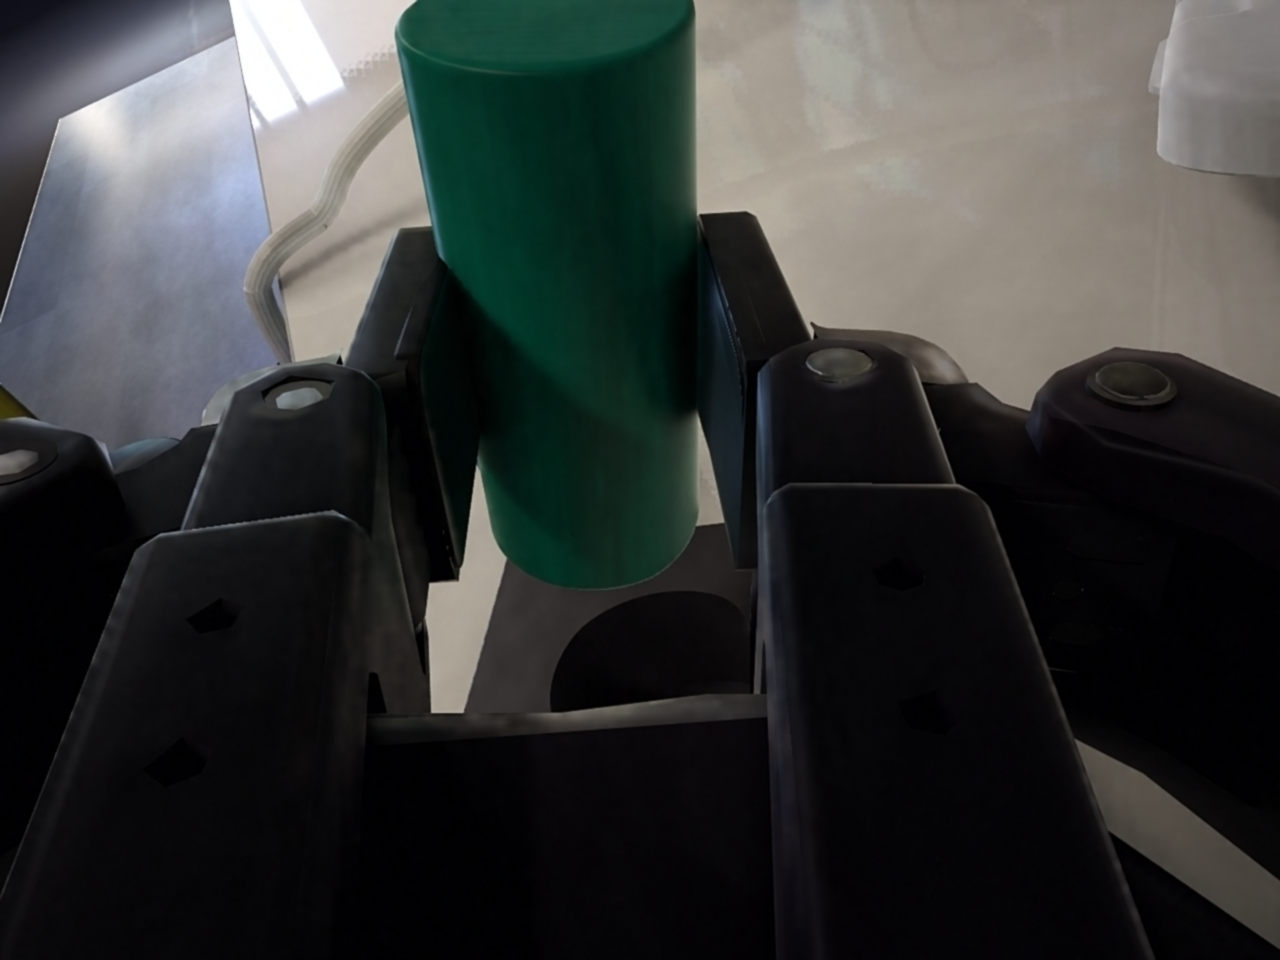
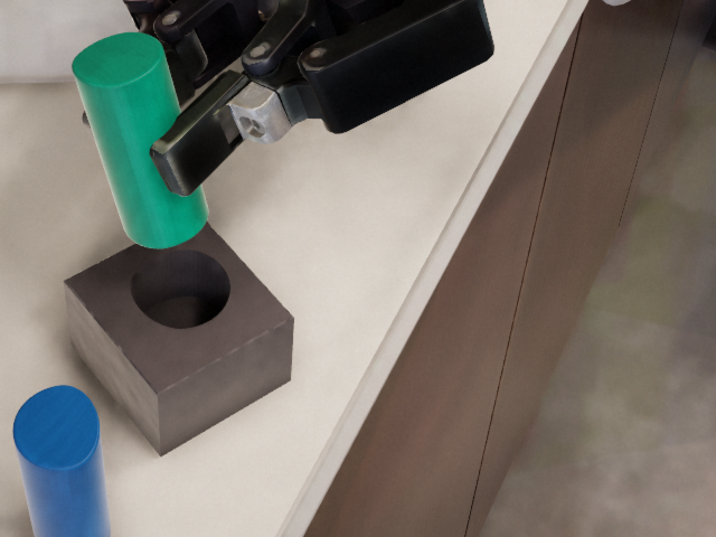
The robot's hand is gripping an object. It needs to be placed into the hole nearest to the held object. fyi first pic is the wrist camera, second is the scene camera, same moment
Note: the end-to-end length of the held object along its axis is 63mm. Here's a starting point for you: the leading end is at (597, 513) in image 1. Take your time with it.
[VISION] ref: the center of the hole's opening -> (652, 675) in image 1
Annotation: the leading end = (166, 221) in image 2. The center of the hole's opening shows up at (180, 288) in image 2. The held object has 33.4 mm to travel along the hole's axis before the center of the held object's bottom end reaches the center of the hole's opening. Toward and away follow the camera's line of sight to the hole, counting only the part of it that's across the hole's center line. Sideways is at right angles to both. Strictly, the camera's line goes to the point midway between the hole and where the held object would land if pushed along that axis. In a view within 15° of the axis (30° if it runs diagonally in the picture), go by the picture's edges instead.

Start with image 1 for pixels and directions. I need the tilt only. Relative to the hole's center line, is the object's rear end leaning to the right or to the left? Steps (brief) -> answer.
Leading end at (597, 513)
50 mm back along its center line: (560, 147)
If it were straight, that would be at (424, 178)
The difference has a component of 133.5 px to the right
At about 10.12 px/mm, that's 133.5 / 10.12 = 13.2 mm
Its rear end leans asin(13.2 / 50) = 15° that way, so its leading end points to the left
Final answer: Right
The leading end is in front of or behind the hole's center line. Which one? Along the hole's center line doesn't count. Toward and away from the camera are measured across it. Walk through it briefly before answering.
Image 1: leading end at (597, 513), hole at (652, 675)
Image 2: leading end at (166, 221), hole at (180, 288)
Let g be the gap along the axis, d the offset away from image 1's camera, and s the offset to the right in image 1
s ≈ 3.8 mm
In image 1 it looks 21.6 mm out along the axis: 0.63 g + 0.78 d - 0.01 s = 21.6
In image 2 it looks 21.5 mm out along the axis: 0.62 g - 0.7 d + 0.37 s = 21.5
Solving: g = 33.3 mm, d = 0.8 mm
Final answer: Behind
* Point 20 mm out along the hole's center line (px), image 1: (608, 593)
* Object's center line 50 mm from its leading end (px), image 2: (127, 93)
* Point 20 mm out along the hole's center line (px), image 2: (179, 250)
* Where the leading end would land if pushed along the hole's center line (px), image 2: (169, 285)
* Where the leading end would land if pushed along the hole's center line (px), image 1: (672, 659)
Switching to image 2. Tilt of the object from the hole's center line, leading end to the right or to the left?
Right
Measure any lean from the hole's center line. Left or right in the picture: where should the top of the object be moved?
Right
